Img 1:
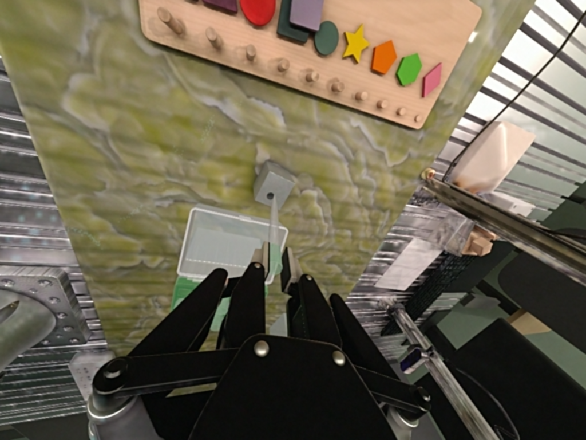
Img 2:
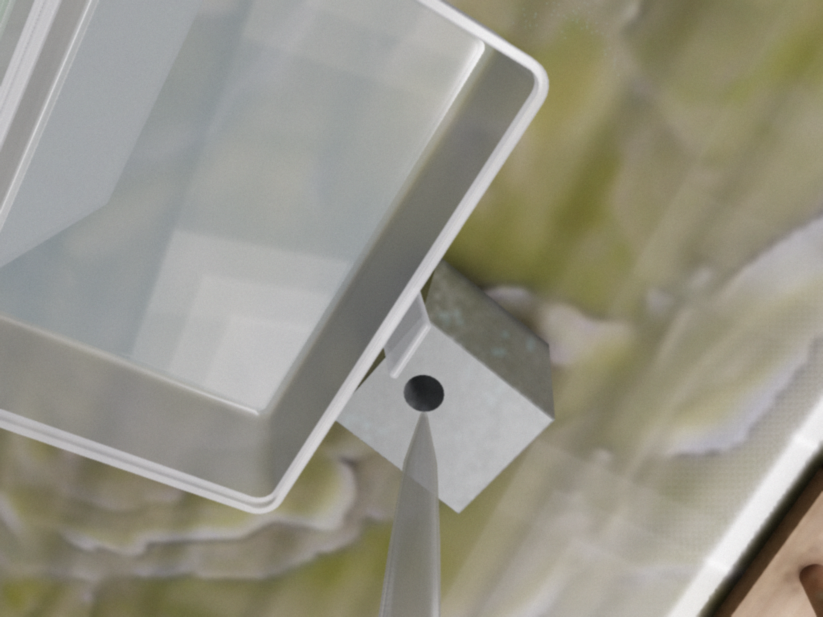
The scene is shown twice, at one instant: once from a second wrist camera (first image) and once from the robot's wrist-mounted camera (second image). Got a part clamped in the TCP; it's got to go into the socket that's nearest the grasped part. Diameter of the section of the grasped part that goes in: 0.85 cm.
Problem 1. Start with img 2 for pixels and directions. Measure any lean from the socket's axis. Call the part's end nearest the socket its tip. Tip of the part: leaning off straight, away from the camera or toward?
Away
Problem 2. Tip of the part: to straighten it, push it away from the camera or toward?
Toward
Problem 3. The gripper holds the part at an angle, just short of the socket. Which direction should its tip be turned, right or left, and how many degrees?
Right, 2.9 degrees
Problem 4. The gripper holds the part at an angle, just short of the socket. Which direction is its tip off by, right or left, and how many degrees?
Left, 2.9 degrees
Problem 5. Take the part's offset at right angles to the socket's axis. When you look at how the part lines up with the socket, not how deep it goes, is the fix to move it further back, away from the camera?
No
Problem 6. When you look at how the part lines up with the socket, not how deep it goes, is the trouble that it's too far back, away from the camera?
Yes
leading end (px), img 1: (274, 195)
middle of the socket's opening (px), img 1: (270, 196)
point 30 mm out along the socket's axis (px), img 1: (272, 205)
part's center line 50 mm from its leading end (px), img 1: (274, 211)
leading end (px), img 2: (423, 414)
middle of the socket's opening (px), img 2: (423, 393)
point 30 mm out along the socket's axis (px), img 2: (411, 445)
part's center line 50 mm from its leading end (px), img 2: (418, 490)
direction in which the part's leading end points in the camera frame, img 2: [0.04, -0.23, 0.97]
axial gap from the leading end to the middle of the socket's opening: 1.3 mm
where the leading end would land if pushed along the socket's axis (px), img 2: (424, 412)
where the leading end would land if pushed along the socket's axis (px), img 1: (274, 195)
